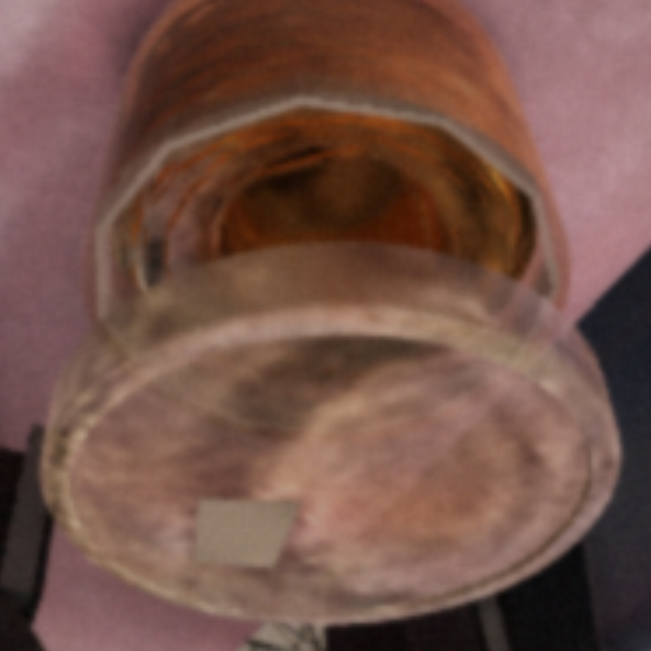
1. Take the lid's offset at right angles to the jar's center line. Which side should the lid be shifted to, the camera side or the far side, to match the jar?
The camera side, 7 mm.
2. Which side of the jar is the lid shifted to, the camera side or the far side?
The far side, 7 mm.
